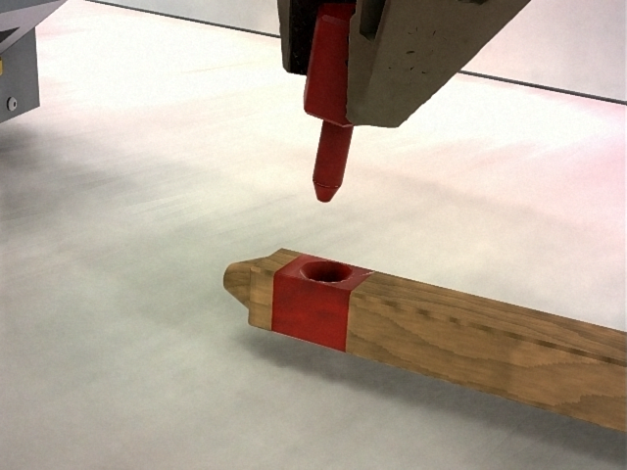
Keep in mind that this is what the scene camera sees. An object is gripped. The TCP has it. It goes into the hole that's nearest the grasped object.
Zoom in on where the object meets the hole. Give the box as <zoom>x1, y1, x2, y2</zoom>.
<zoom>200, 30, 500, 330</zoom>
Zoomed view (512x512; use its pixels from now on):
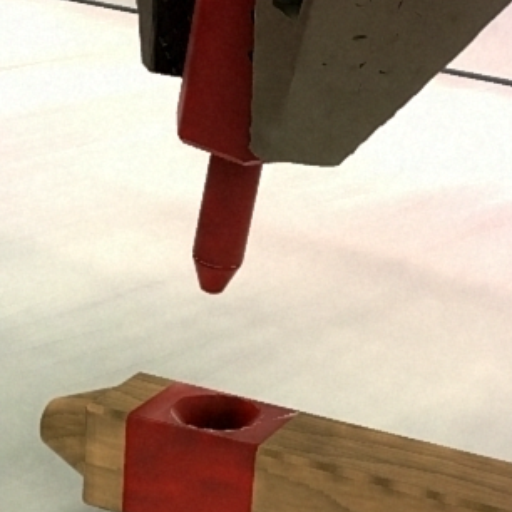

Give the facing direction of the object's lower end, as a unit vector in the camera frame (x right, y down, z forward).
[-0.17, 0.86, 0.48]

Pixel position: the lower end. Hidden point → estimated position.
(211, 290)

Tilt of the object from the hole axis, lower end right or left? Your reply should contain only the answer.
left

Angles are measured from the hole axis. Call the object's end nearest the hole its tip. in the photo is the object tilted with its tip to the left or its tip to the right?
left

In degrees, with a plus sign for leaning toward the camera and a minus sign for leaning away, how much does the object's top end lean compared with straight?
+8°

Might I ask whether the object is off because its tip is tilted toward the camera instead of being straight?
No

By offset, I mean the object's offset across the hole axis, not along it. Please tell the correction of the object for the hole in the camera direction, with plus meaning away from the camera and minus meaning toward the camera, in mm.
+2.0 mm

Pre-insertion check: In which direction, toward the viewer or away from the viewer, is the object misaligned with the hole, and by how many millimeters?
Toward the viewer, 2.0 mm

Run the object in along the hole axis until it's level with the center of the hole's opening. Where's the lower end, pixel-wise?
(203, 416)

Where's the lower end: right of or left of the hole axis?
left

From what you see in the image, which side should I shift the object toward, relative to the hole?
The right

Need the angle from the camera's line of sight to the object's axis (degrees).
64 degrees

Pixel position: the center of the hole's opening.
(215, 412)

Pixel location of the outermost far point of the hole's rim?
(216, 396)

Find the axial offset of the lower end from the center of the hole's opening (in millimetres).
18.8 mm
